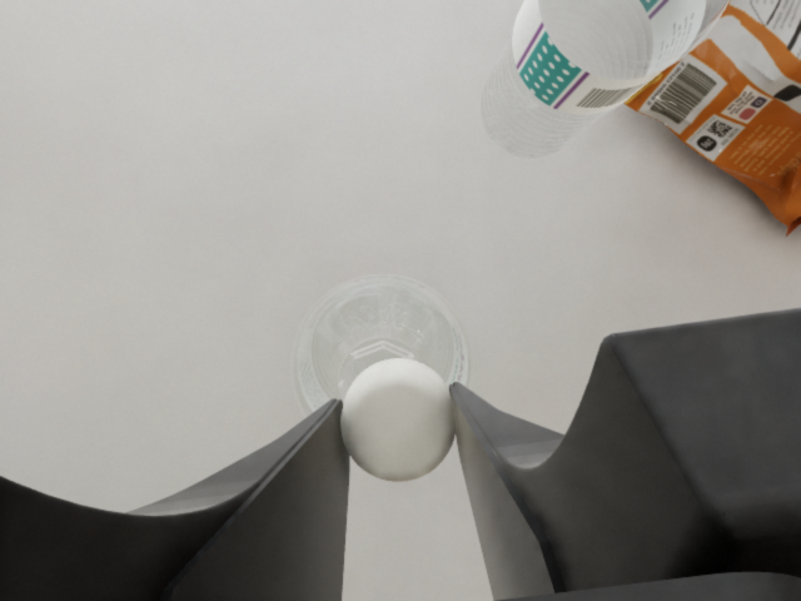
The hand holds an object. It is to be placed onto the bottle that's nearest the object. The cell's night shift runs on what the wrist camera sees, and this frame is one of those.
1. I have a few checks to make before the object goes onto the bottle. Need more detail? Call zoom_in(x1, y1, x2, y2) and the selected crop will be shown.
zoom_in(300, 300, 510, 510)
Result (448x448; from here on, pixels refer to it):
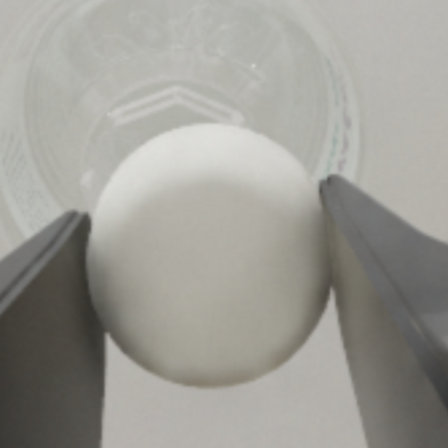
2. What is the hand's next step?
Tilt the object's back end 2° right and 5° up in the image, pivoting on its leading end. Shift the object 4 mm left and 6 mm up in the image. Then push it straight on.
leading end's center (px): (211, 240)
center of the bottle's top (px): (175, 186)
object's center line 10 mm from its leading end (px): (209, 267)
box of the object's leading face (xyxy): [93, 124, 329, 354]
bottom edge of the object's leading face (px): (211, 354)
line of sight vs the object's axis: 18°
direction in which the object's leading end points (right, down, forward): [0.02, -0.10, 0.99]
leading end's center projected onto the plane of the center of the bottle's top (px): (210, 233)
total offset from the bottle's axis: 7 mm
